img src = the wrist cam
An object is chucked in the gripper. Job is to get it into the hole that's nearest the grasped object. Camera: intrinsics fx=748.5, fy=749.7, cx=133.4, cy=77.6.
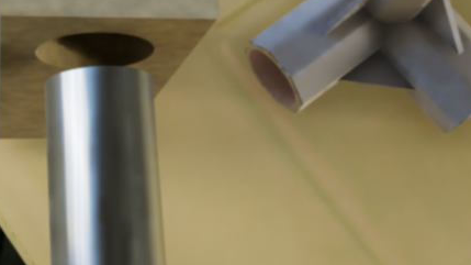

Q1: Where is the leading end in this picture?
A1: (98, 80)
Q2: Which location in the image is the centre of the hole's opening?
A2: (95, 52)
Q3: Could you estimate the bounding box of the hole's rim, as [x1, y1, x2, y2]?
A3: [35, 32, 153, 69]
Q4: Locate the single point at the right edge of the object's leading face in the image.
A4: (152, 77)
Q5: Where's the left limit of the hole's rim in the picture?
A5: (35, 54)
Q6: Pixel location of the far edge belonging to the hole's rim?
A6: (95, 69)
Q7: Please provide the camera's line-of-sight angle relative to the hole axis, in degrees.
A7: 72.0
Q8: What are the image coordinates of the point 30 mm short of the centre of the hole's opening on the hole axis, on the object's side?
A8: (100, 197)
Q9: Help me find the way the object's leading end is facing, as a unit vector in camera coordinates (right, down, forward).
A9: [-0.07, -0.96, 0.27]
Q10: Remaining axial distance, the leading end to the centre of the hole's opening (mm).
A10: 7.2 mm
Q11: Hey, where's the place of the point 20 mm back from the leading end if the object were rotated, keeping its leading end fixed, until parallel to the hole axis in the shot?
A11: (102, 180)
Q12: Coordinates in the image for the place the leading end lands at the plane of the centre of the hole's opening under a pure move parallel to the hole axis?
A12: (97, 46)
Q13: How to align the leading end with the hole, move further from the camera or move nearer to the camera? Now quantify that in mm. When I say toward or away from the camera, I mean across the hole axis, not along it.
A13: 3.7 mm further
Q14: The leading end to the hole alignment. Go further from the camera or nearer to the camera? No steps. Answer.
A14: Further
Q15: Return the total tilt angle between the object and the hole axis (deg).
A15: 1.0
